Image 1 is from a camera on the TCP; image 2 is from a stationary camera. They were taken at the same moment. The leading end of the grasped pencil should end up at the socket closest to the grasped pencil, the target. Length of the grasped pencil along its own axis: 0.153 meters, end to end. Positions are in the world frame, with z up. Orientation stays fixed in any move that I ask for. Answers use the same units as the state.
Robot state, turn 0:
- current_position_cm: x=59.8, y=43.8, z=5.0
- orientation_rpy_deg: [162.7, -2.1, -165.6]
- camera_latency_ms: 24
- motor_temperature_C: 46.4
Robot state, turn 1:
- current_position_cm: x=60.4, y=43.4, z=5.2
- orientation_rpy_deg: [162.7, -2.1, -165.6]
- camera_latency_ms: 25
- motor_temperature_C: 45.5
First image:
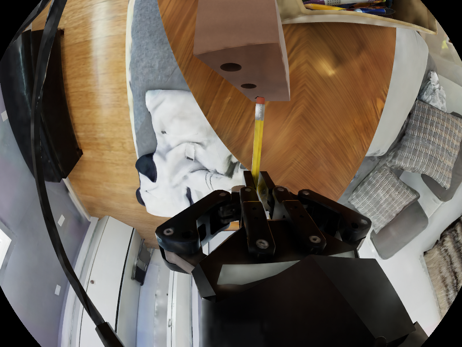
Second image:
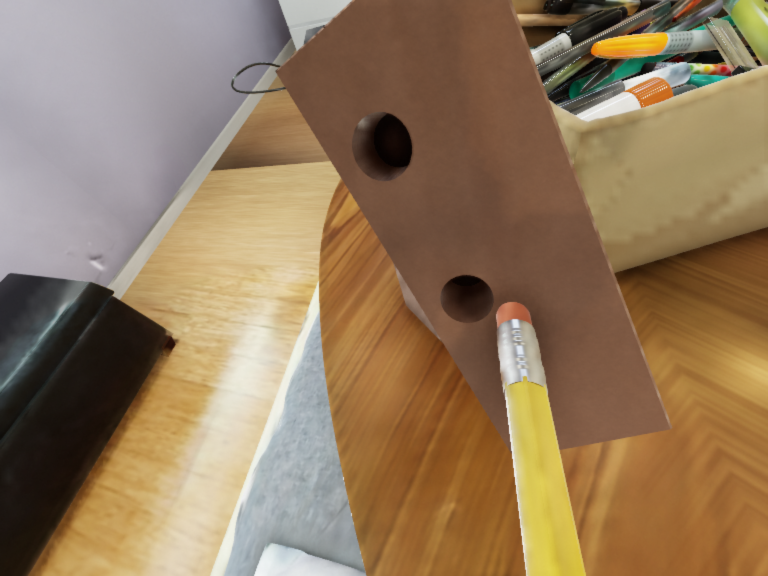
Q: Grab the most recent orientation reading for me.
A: [162.7, -2.1, -165.6]

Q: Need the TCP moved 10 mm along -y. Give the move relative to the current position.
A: x=0.0, y=-1.0, z=0.0

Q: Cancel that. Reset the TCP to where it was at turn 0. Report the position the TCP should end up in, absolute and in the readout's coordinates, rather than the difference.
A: x=59.8, y=43.8, z=5.0
